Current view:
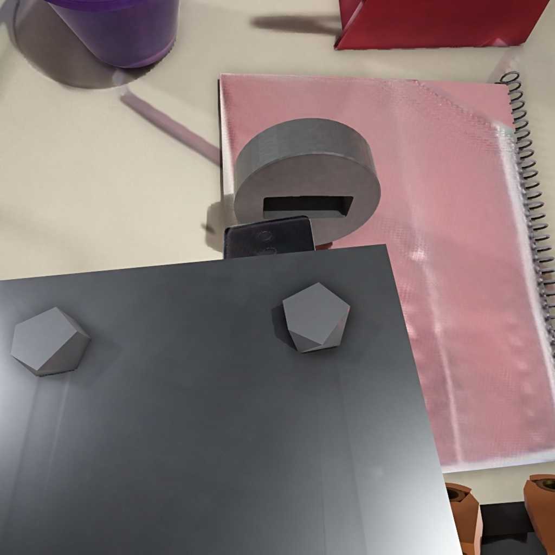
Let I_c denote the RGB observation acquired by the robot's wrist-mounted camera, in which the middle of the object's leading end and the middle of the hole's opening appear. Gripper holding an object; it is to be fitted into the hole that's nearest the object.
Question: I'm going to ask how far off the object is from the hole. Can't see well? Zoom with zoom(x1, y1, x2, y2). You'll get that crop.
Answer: zoom(150, 100, 440, 390)
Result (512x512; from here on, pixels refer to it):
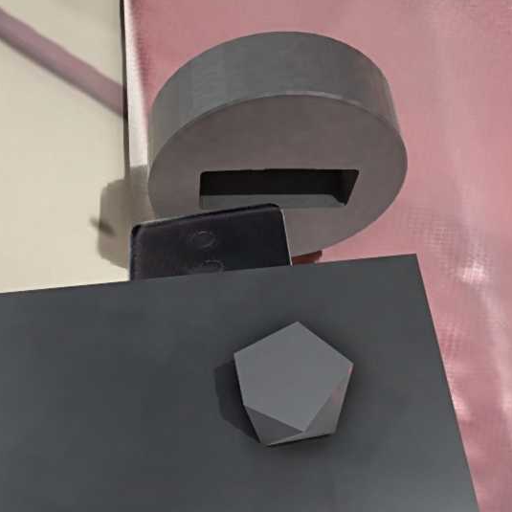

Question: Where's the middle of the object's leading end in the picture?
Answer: [208, 227]

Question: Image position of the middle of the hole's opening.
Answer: [277, 189]

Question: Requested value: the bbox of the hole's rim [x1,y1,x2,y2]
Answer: [198, 167, 360, 210]

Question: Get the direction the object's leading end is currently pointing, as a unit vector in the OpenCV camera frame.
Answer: [-0.07, -0.81, 0.58]

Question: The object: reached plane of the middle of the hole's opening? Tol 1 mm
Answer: no

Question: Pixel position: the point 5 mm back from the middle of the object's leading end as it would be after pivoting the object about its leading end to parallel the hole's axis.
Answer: [208, 241]

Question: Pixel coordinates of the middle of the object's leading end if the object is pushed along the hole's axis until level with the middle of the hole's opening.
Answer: [205, 181]

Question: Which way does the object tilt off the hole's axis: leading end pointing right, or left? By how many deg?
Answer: 1° left

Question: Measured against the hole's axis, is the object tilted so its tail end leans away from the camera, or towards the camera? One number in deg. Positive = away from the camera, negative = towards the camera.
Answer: -6

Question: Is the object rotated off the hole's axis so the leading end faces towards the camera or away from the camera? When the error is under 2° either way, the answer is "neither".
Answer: away

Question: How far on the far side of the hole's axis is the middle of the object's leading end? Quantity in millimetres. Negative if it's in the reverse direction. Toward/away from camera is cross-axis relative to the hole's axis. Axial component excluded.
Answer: -7.3

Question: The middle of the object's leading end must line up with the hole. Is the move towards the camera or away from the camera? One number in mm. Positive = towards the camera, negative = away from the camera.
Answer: -7.3

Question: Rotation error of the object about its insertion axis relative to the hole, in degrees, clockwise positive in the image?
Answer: -11

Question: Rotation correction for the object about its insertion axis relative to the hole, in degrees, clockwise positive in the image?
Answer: +11
